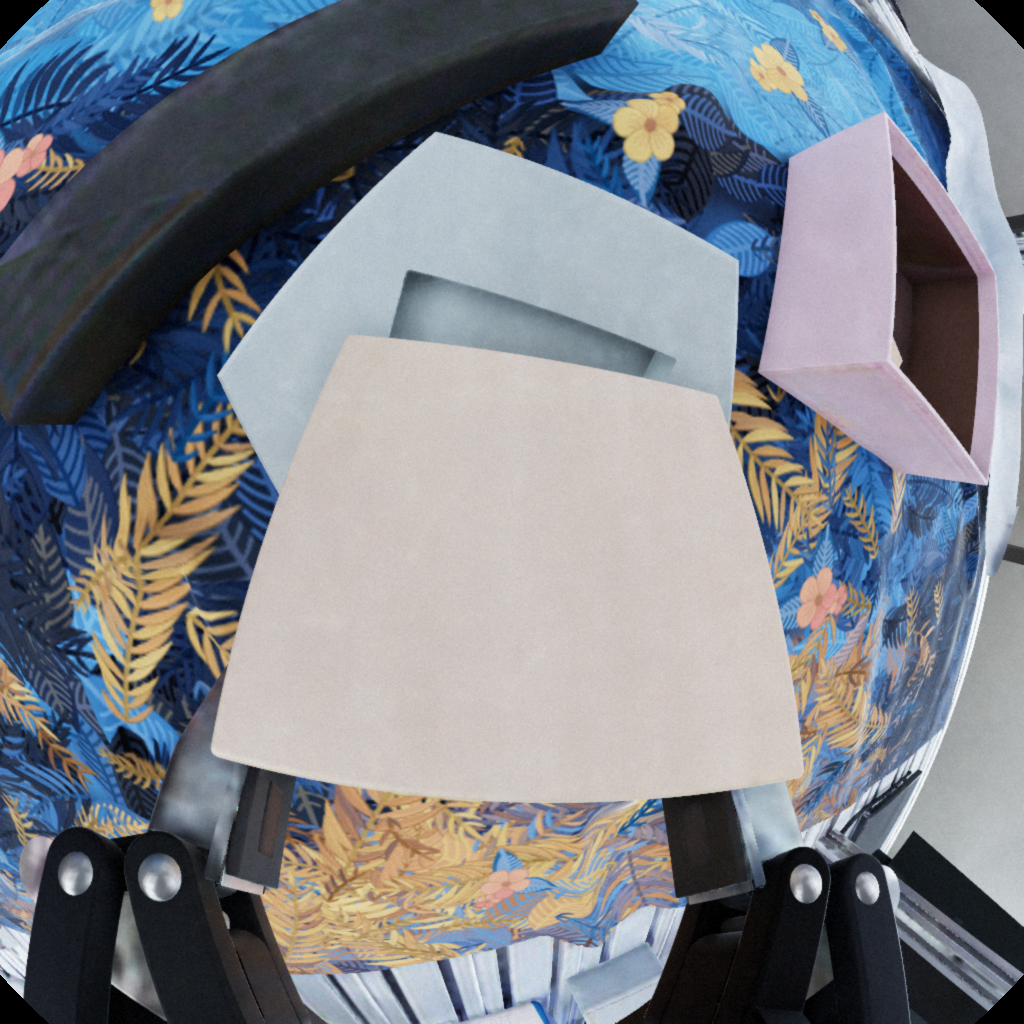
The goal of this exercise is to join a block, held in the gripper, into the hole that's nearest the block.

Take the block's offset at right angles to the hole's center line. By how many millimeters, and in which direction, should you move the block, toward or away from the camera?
1.2 mm away from the camera

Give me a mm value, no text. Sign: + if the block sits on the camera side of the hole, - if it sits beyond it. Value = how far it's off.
1.2
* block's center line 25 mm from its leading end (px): (504, 596)
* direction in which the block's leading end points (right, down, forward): [0.04, -0.82, 0.56]
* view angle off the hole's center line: 32 degrees

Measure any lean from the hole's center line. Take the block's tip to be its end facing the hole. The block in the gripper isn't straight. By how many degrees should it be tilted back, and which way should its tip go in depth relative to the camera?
14°, tip away from the camera
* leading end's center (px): (510, 478)
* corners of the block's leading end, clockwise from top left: (347, 332), (718, 393), (604, 565), (371, 537)
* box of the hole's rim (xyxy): [350, 268, 677, 553]
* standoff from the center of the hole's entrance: 17.2 mm
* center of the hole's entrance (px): (504, 437)
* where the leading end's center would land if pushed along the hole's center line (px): (500, 433)

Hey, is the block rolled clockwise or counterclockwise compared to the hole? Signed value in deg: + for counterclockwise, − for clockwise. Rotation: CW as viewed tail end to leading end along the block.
11
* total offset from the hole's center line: 1.4 mm
